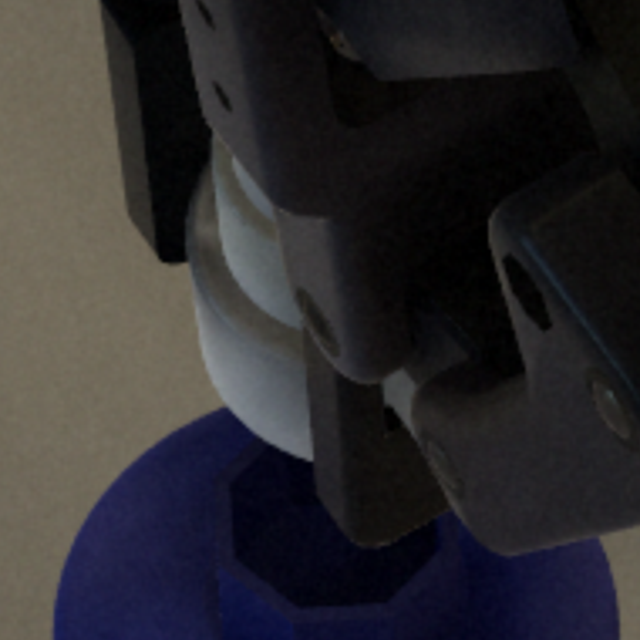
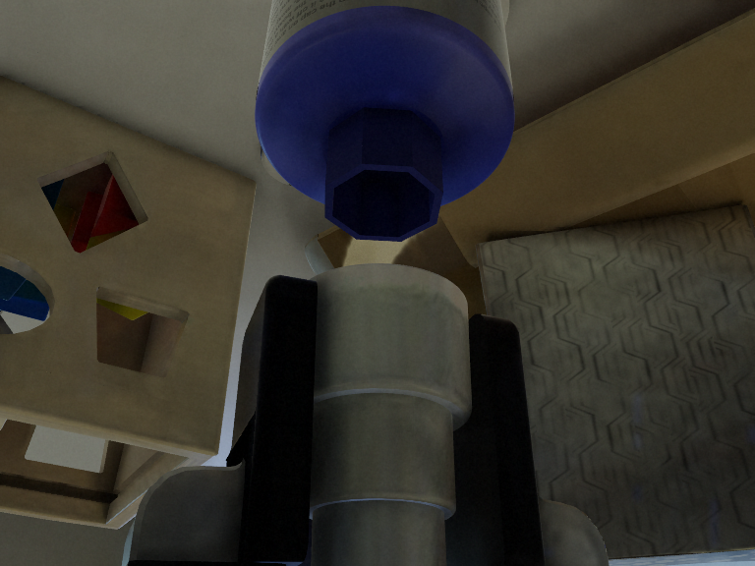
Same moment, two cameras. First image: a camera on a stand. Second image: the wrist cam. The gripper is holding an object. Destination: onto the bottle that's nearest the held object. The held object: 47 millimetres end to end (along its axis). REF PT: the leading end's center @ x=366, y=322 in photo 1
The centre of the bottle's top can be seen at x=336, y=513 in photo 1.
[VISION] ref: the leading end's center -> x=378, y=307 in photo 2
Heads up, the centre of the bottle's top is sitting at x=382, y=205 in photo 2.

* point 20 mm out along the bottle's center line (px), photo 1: x=332, y=394
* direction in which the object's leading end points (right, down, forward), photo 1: [0.00, 0.45, 0.89]
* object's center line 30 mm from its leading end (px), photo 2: x=376, y=505
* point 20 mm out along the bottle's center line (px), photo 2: x=380, y=299
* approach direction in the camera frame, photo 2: [0.02, -0.83, 0.55]
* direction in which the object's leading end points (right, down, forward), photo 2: [0.01, -0.87, 0.49]
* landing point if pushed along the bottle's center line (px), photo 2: x=380, y=187
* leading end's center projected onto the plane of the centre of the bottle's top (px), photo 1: x=369, y=471
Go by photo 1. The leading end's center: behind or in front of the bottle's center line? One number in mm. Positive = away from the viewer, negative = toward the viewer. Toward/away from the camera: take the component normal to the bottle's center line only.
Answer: 4
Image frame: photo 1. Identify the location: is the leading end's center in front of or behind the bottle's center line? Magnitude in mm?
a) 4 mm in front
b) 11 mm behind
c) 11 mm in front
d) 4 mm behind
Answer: d
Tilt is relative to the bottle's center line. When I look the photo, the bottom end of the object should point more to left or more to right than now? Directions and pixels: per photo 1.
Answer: left
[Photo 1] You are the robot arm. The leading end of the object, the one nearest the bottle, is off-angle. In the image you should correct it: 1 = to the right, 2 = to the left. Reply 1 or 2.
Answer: 2
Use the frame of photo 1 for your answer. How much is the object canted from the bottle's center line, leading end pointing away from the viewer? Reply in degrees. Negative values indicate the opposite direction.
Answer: 4
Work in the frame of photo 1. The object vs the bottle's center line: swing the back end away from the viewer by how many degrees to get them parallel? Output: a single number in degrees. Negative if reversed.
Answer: 4
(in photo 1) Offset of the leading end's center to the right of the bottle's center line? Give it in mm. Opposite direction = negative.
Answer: 3
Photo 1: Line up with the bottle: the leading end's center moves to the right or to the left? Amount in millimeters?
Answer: left, 3 mm
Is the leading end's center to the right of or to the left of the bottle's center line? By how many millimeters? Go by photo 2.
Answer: 0 mm
